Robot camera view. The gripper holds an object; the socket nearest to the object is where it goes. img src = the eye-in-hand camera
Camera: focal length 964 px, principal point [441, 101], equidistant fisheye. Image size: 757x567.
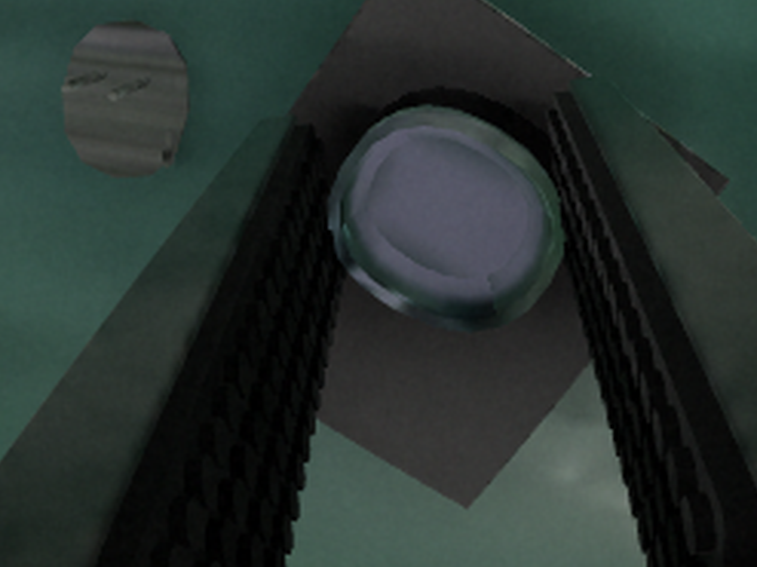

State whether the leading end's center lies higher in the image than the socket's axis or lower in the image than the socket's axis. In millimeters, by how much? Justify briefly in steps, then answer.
Leading end at [448, 205], socket at [460, 192]
Gap along the axis ≈ 4.1 mm
Pushed straight in, it lands at [448, 196]
Its miss has a component of 4.3 px down in the image
Scale that way ≈ 7.52 px/mm
Offset = 4.3 / 7.52 = 0.6 mm
=> lower, 0.6 mm

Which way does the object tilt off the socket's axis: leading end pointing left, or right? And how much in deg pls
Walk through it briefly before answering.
Leading end at [448, 205]
10 mm back along its center line: [447, 220]
If it were straight, that would be at [450, 227]
The difference has a component of 2.8 px left
At about 8.73 px/mm, that's 2.8 / 8.73 = 0.3 mm
Its rear end leans asin(0.3 / 10) = 2° that way, so its leading end points right
=> right, 2 degrees

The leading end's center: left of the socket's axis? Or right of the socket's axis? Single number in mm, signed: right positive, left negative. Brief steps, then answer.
Leading end at [448, 205], socket at [460, 192]
Gap along the axis ≈ 4.1 mm
Pushed straight in, it lands at [448, 196]
Its miss has a component of 12.6 px left
Scale that way ≈ 7.76 px/mm
Offset = 12.6 / 7.76 = 1.6 mm
=> -1.6

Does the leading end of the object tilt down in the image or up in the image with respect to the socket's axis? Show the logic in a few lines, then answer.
Leading end at [448, 205]
10 mm back along its center line: [447, 220]
If it were straight, that would be at [450, 227]
The difference has a component of 6.7 px up in the image
At about 8.37 px/mm, that's 6.7 / 8.37 = 0.8 mm
Its rear end leans asin(0.8 / 10) = 5° that way, so its leading end points down in the image
=> down
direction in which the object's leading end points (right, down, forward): [0.02, -0.07, 1.00]
